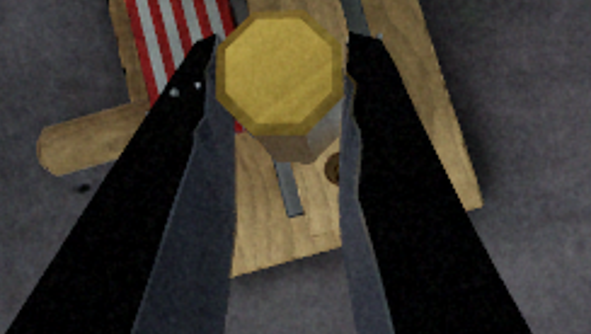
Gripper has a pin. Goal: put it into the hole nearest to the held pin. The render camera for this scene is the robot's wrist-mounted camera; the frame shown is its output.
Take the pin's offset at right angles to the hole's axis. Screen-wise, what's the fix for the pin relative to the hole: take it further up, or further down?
Take it further down on the screen.
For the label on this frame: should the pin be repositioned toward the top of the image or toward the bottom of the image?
Bottom
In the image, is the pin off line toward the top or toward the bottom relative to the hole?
Toward the top
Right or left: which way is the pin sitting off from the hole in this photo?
left
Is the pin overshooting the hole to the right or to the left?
left
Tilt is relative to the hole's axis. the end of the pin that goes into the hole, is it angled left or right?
left
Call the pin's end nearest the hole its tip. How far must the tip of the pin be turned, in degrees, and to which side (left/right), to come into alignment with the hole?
3.7 degrees, right
